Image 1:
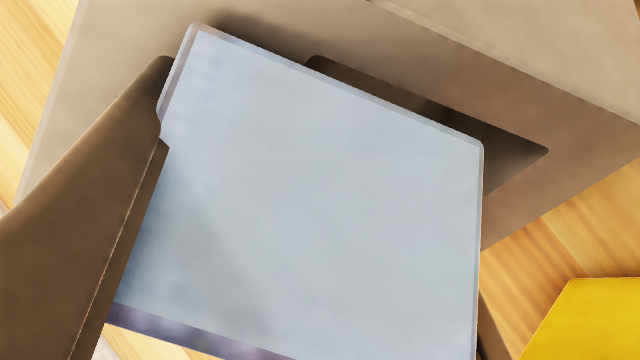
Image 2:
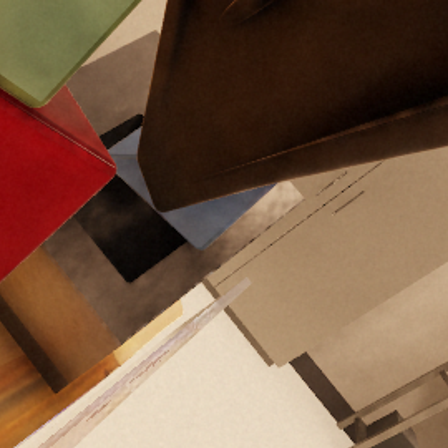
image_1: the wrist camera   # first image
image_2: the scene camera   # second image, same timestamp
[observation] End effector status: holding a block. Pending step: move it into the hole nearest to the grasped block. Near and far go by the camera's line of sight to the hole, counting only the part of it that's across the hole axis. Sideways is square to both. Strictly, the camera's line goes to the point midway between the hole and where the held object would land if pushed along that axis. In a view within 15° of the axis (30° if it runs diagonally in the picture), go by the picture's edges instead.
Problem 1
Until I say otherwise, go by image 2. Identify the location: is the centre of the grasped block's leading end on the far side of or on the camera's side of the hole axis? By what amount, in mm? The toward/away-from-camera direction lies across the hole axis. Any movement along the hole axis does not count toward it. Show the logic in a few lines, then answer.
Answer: Image 2: leading end at (186, 173), hole at (134, 192)
Image 1: leading end at (295, 152), hole at (367, 173)
Let g be the gap along the axis, d the offset away from image 2's camera, and s the offset to the right in image 2
s ≈ 5.9 mm
In image 2 it looks 9.6 mm out along the axis: 0.61 g + 0.79 d - 0.03 s = 9.6
In image 1 it looks -2.3 mm out along the axis: 0.83 g - 0.17 d - 0.53 s = -2.3
Solving: g = 3.0 mm, d = 10.0 mm
So: far side, 10.0 mm
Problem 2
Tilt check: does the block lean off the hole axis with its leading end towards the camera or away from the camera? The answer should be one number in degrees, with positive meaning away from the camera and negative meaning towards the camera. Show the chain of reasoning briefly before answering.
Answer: If it were straight, the block would be seen about 42° from end-on
It's seen about 50° from end-on
Its rear end leans 50 - 42 = 8° away from the camera, so its leading end points towards the camera
So: -8
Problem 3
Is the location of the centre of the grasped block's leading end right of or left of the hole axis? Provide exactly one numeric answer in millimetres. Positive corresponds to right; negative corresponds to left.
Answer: 5.9
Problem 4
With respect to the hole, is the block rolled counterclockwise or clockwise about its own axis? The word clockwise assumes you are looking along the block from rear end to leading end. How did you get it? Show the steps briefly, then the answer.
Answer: Across its leading end, its midline runs from (138, 129) to (235, 218)
Matched to the hole, that would run from (142, 127) to (231, 222)
So it's rolled about 6° counterclockwise
So: counterclockwise
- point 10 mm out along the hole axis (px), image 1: (367, 247)
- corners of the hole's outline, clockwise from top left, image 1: (313, 52), (552, 149), (402, 253), (203, 194)
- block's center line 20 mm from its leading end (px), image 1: (252, 326)
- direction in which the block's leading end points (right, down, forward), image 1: [0.18, -0.82, 0.55]
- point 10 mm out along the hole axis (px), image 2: (154, 167)
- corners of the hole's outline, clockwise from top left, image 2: (37, 171), (140, 112), (226, 212), (128, 284)
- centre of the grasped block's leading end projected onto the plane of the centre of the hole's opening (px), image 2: (179, 181)
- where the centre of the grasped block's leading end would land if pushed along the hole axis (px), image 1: (297, 129)
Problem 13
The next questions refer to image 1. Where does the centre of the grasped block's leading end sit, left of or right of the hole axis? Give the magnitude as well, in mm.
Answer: left, 8.2 mm
